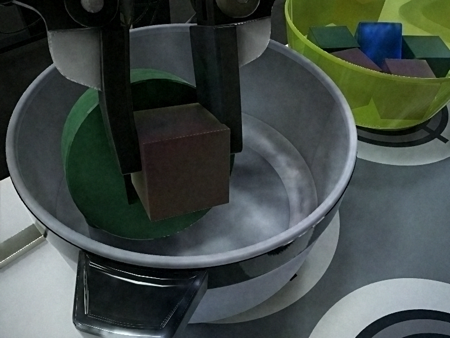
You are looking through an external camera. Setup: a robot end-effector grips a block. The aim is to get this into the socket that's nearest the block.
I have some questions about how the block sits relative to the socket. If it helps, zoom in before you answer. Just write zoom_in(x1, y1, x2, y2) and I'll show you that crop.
zoom_in(40, 30, 280, 270)
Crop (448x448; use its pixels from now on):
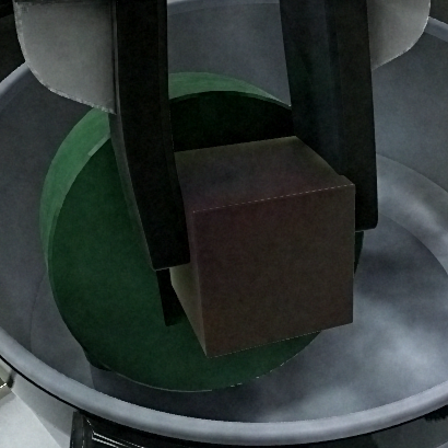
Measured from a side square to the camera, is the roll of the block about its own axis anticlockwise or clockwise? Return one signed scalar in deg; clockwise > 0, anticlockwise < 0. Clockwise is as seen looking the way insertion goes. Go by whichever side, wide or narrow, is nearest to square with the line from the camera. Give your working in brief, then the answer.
Across its leading end, its midline runs from [163, 222] to [297, 199]
Square to the camera, that would run from [176, 252] to [288, 169]
So it's rolled about 30° clockwise
So: 30
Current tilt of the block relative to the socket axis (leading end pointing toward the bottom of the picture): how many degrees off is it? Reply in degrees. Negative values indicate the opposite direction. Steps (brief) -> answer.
Leading end at [233, 210]
20 mm back along its center line: [269, 258]
If it were straight, that would be at [270, 251]
The difference has a component of 6.9 px toward the bottom of the picture
At about 5.75 px/mm, that's 6.9 / 5.75 = 1.2 mm
Its rear end leans asin(1.2 / 20) = 3° that way, so its leading end points toward the top of the picture
So: -3
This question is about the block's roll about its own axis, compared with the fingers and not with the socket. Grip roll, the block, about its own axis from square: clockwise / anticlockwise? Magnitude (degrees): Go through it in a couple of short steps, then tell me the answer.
Across its leading end, its midline runs from [163, 222] to [297, 199]
Square in the fingers, that would run from [163, 223] to [297, 198]
So it's rolled about 1° clockwise
So: clockwise, 1 degree
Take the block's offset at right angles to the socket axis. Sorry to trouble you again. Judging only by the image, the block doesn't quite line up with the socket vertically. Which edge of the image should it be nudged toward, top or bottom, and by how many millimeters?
Bottom, 11.7 mm
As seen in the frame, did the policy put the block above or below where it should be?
Above
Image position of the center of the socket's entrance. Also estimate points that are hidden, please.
[221, 253]
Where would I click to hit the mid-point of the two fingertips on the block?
[251, 227]
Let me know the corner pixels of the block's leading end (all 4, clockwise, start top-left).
[155, 154], [296, 134], [299, 258], [171, 285]
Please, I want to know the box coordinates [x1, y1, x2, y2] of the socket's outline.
[144, 180, 287, 326]
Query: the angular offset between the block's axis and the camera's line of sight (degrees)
28 degrees
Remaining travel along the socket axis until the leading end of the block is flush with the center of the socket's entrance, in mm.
8.0 mm
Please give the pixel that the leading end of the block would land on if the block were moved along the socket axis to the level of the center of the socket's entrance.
[220, 197]
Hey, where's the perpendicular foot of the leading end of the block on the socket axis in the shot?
[233, 269]
